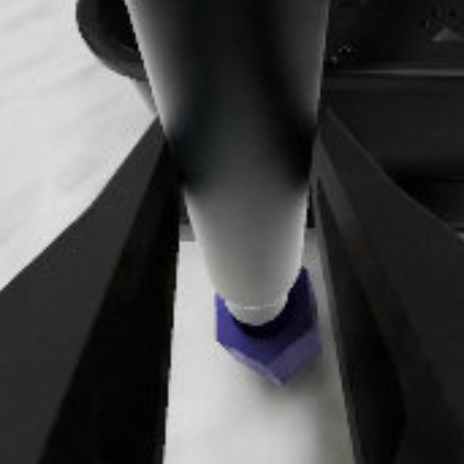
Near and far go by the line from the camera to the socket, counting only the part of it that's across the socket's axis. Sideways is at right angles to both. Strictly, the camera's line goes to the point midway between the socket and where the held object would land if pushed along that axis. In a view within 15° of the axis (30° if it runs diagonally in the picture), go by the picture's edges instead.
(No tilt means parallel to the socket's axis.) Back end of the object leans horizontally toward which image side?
Right

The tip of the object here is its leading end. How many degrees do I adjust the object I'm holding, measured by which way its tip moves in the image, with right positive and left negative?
7°

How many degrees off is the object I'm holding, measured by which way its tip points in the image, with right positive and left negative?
-7°
